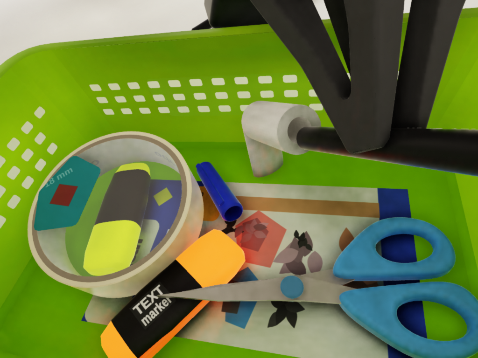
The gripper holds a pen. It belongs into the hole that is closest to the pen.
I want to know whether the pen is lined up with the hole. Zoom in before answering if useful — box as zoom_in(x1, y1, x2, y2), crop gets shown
zoom_in(240, 80, 340, 180)
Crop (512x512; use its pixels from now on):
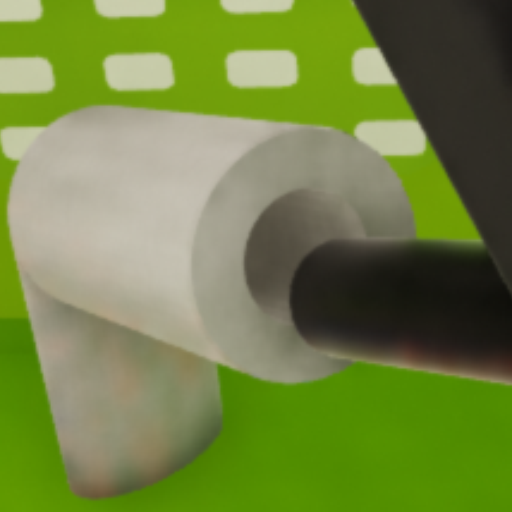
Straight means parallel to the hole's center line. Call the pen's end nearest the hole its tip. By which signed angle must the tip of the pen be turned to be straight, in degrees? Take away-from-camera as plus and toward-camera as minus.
-3°
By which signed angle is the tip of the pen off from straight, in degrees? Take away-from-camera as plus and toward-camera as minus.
+3°
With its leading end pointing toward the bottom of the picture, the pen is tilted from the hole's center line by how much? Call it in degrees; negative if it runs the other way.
5
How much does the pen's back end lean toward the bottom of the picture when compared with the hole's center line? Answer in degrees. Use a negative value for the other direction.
-5
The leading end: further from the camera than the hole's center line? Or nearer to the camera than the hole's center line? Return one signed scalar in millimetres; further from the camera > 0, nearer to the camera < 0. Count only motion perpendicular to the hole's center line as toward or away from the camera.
1
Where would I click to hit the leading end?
[338, 297]
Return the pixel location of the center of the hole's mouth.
[306, 257]
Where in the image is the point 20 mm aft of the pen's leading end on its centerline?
[478, 309]
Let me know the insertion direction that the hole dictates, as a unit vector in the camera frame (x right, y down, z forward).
[-0.32, -0.25, 0.91]
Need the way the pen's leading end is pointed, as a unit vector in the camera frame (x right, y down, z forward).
[-0.29, -0.15, 0.94]
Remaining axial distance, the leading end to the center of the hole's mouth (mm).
5 mm
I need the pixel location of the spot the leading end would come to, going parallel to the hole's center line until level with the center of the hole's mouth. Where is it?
[307, 288]
